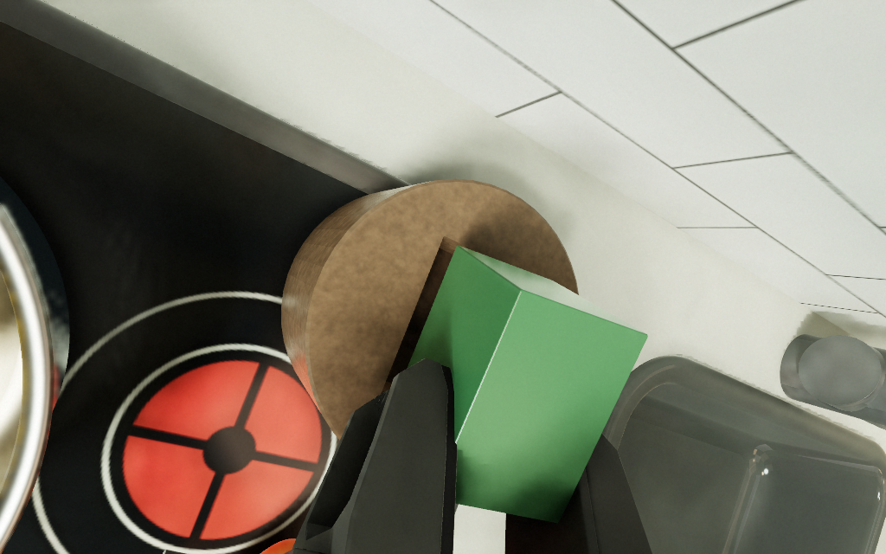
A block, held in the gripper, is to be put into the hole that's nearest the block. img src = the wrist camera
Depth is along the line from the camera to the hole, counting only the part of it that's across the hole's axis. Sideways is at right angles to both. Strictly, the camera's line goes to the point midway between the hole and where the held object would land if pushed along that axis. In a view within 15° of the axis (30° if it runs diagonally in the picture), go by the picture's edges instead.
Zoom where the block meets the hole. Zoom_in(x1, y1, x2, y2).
zoom_in(340, 130, 690, 480)
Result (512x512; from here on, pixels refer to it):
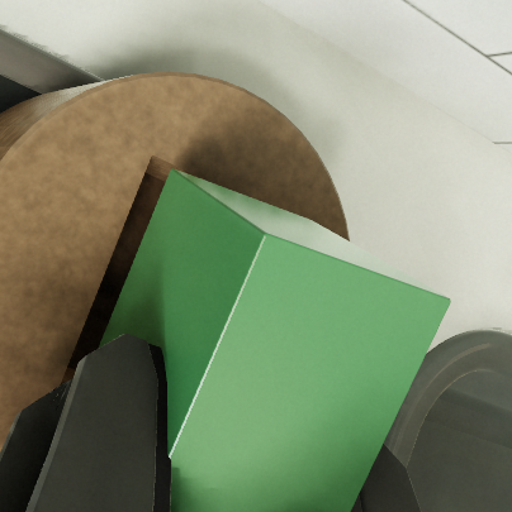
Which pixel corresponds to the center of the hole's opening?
(177, 297)
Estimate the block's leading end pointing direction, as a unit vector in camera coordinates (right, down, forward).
[-0.25, -0.25, 0.94]
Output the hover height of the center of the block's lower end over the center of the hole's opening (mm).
7.4
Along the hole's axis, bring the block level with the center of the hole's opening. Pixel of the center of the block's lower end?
(177, 295)
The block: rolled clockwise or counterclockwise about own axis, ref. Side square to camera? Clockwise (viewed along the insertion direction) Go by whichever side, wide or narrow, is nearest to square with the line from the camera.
counterclockwise
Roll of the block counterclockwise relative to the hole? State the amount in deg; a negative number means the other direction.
4
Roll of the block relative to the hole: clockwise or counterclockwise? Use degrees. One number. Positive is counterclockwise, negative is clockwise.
4
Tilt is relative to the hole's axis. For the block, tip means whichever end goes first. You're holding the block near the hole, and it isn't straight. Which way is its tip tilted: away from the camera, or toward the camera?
away
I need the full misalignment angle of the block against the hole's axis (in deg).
14
